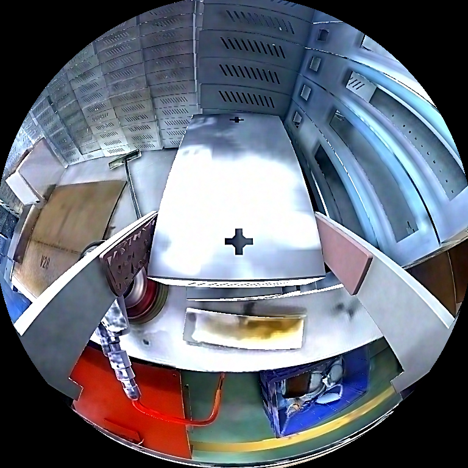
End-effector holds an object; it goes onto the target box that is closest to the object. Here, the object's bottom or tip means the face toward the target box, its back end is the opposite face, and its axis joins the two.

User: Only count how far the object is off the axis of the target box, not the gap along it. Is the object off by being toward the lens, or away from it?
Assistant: Away from the lens, 5 mm.

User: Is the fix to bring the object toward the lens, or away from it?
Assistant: Toward the lens, 5 mm.

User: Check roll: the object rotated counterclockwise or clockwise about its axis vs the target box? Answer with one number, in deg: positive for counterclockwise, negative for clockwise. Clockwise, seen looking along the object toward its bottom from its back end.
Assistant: -4

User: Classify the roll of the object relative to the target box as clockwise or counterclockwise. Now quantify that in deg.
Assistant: 4 degrees clockwise

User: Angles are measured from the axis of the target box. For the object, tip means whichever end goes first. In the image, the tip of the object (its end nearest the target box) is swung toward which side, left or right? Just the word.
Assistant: right

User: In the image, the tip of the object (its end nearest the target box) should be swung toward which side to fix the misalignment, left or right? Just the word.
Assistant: left

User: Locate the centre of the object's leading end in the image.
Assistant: (236, 183)

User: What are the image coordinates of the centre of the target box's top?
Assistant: (231, 220)

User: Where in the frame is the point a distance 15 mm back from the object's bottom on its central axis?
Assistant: (236, 170)

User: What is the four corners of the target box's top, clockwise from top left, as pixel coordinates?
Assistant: (193, 168), (261, 169), (283, 294), (185, 299)

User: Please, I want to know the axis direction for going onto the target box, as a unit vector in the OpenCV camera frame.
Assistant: [-0.09, 0.42, 0.90]

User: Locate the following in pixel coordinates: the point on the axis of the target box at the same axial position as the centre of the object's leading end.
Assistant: (236, 187)

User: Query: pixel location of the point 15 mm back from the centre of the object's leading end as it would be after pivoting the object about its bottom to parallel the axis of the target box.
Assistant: (238, 170)
